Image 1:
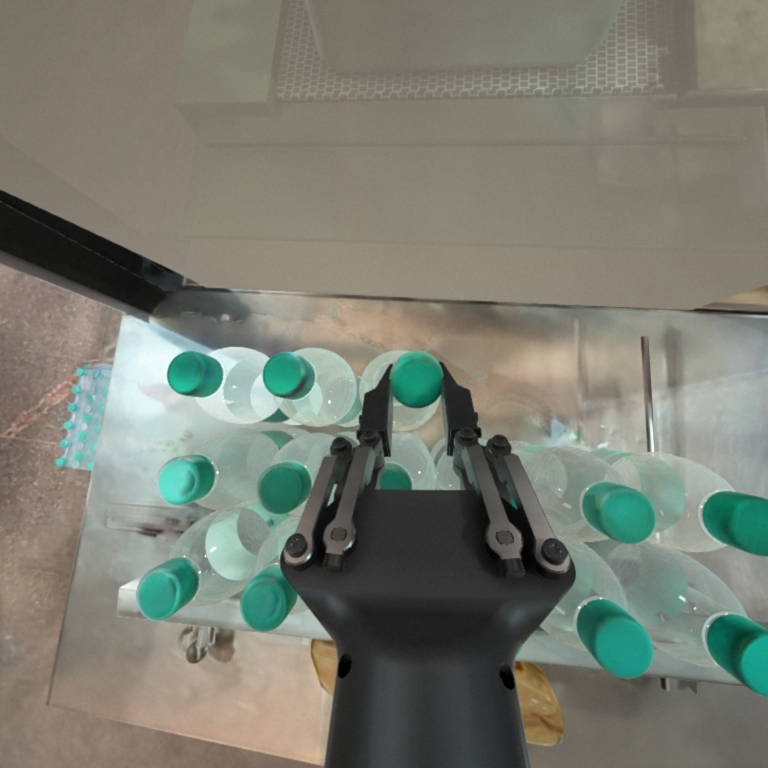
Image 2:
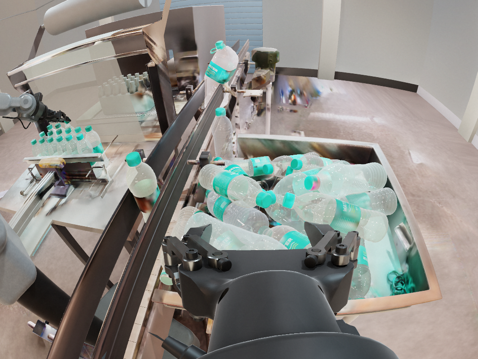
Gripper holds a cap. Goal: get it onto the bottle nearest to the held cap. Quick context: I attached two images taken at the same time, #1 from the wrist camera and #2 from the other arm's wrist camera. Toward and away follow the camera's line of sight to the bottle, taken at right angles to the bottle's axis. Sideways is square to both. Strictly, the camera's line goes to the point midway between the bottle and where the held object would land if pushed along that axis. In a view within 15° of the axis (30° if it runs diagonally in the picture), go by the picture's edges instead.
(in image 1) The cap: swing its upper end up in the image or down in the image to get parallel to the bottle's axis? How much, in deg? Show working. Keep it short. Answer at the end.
Bottom at [416, 375]
10 mm back along its center line: [416, 380]
If it were straight, that would be at [416, 373]
The difference has a component of 6.7 px down in the image
At about 1.73 px/mm, that's 6.7 / 1.73 = 3.9 mm
Its upper end leans asin(3.9 / 10) = 23° that way, so its bottom points up in the image
Answer: up, 23°
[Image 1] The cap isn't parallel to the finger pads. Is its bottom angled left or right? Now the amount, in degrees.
0°
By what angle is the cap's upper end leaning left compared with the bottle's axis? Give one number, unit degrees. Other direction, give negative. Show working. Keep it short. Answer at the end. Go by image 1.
Bottom at [416, 375]
10 mm back along its center line: [416, 380]
If it were straight, that would be at [416, 373]
The difference has a component of 0.1 px left
At about 1.76 px/mm, that's 0.1 / 1.76 = 0.1 mm
Its upper end leans asin(0.1 / 10) = 1° that way, so its bottom points right
Answer: 1
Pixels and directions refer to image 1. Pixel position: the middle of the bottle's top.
[394, 378]
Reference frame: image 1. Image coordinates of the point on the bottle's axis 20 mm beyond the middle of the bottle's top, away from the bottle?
[392, 373]
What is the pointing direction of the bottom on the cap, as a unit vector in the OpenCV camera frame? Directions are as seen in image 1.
[0.10, -0.26, 0.96]
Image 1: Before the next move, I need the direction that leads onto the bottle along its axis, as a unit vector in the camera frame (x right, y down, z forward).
[0.10, 0.14, 0.99]
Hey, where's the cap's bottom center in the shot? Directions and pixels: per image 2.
[68, 121]
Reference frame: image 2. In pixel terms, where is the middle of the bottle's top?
[66, 123]
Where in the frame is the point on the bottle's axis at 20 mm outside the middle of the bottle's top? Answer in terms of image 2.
[65, 119]
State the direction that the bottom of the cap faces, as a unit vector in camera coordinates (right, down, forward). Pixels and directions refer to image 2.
[0.05, 0.45, 0.89]
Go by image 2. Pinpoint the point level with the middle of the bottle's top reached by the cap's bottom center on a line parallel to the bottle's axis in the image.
[68, 123]
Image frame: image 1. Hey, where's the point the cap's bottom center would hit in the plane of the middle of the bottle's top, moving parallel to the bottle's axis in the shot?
[416, 378]
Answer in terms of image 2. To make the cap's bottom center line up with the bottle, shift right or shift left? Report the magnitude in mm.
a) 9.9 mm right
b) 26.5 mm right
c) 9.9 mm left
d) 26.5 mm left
c
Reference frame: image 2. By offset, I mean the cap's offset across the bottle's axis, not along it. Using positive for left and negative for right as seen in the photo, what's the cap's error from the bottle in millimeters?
-9.9 mm
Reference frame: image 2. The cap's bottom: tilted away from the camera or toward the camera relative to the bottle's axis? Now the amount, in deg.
Can't tell exactly from this view: probably between 13° away and 43° away. A closer look or another angle would help.
